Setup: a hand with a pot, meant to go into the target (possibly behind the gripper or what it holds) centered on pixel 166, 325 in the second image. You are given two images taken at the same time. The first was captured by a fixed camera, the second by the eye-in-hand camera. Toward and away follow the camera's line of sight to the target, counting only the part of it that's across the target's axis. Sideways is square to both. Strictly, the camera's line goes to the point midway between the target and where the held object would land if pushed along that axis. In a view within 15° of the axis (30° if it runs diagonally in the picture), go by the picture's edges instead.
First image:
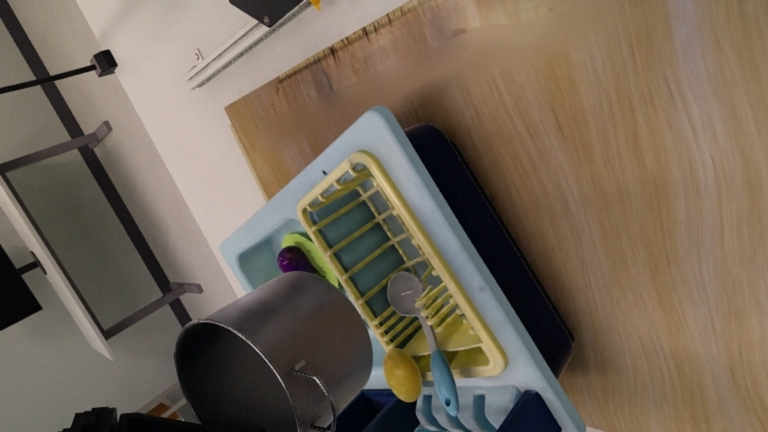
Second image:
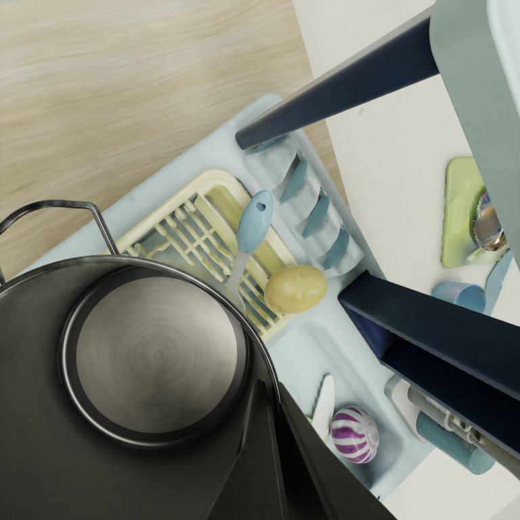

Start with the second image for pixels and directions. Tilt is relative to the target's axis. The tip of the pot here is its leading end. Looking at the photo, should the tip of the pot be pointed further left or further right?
It should be pointed further left.

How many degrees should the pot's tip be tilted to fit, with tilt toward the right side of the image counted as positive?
-11°

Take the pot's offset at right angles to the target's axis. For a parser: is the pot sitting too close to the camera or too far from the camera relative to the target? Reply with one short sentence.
It is too close to the camera.

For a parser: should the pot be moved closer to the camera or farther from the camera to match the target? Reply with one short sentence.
It should be moved farther from the camera.

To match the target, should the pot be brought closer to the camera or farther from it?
Farther

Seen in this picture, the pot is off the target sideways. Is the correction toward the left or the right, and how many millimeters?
Toward the right, 6.3 mm

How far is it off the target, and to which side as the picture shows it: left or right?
6.3 mm to the left

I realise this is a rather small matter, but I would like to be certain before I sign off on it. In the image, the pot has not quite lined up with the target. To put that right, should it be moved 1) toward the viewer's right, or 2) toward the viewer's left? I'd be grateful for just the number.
1

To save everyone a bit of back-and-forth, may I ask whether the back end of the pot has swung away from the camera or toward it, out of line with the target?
Toward

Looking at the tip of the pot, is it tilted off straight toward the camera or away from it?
Away
